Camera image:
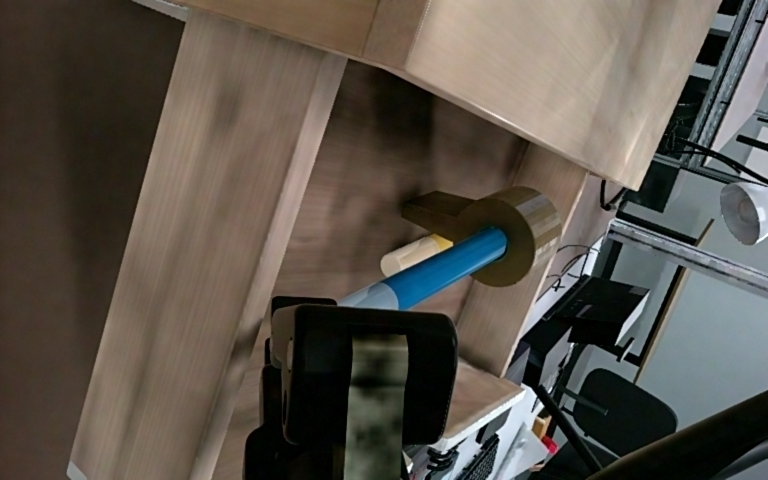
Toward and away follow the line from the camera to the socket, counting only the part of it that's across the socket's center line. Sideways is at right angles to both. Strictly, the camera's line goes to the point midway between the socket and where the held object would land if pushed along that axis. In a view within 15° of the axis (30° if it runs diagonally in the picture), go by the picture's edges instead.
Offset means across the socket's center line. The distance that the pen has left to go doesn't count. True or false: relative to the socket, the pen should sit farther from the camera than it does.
True

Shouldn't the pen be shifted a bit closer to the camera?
No
